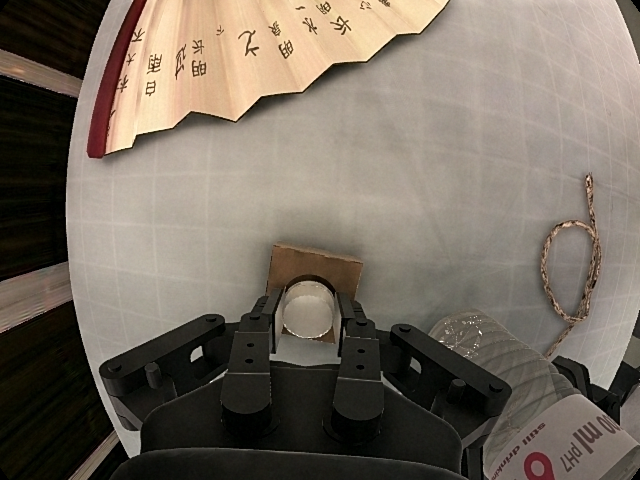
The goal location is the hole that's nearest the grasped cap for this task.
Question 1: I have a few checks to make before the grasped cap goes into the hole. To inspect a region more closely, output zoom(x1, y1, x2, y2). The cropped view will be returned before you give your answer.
zoom(230, 240, 350, 360)
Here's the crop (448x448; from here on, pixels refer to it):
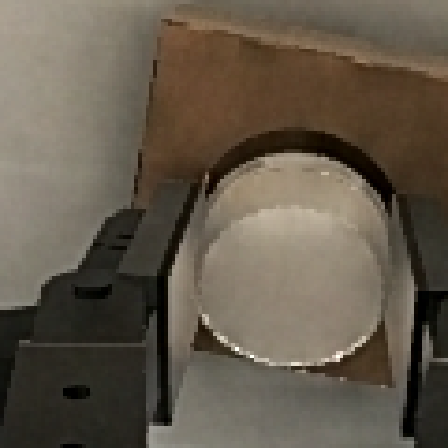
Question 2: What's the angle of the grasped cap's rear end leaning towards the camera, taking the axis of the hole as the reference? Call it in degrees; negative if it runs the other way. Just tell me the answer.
0
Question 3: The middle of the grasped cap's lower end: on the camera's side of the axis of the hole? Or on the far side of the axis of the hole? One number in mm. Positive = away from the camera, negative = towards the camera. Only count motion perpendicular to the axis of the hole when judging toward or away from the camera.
+2
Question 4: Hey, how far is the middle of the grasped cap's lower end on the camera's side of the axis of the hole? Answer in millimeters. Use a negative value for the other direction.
-2
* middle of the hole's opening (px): (298, 228)
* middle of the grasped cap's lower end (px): (296, 243)
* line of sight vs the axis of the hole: 21°
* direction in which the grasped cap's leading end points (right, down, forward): [-0.01, -0.15, 0.99]
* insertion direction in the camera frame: [0.03, -0.14, 0.99]
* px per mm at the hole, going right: 6.1
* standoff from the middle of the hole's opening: 3 mm
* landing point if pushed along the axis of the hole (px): (297, 237)
